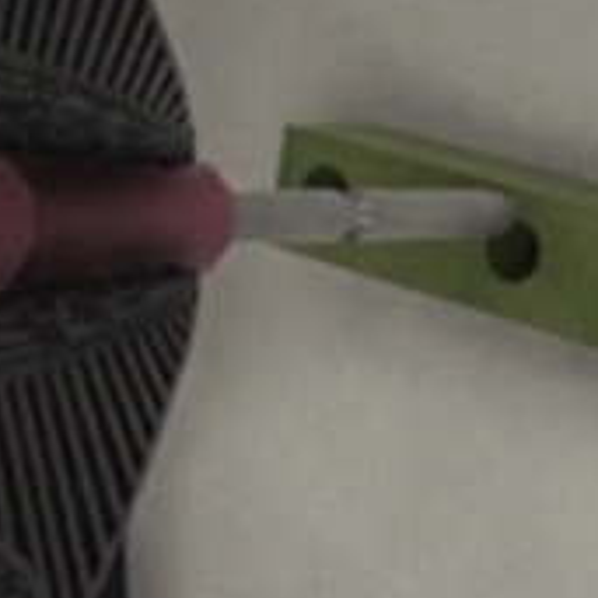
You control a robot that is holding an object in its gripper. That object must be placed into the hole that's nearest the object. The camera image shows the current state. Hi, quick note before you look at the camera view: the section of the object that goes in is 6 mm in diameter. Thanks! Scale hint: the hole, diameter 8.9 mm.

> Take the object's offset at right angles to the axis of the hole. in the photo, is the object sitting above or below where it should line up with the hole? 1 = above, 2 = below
1

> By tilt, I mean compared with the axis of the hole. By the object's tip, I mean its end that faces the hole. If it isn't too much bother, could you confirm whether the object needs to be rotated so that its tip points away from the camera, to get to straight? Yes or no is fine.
Yes

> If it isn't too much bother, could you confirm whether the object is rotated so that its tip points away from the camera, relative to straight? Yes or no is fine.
No

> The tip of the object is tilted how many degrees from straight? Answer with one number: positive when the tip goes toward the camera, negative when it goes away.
+3°

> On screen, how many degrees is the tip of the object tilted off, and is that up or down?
2°, down

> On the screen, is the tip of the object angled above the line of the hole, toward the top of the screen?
No

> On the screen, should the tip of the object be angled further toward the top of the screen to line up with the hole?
Yes
